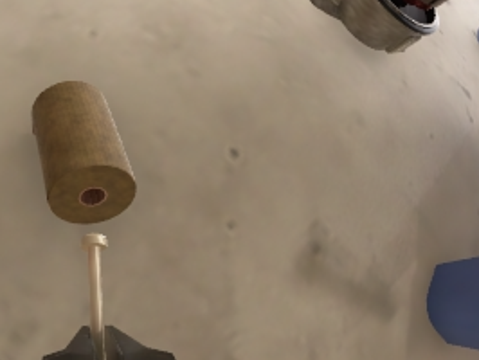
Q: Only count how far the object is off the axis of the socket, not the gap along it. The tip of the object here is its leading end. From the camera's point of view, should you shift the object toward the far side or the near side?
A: The far side
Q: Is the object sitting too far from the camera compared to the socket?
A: No
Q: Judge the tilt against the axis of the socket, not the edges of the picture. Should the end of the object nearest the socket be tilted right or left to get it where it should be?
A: left
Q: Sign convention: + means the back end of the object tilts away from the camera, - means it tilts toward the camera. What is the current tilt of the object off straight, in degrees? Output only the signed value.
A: +13
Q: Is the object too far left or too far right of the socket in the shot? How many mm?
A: Left, 3.0 mm
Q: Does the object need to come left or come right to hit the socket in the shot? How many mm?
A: Right, 3.0 mm
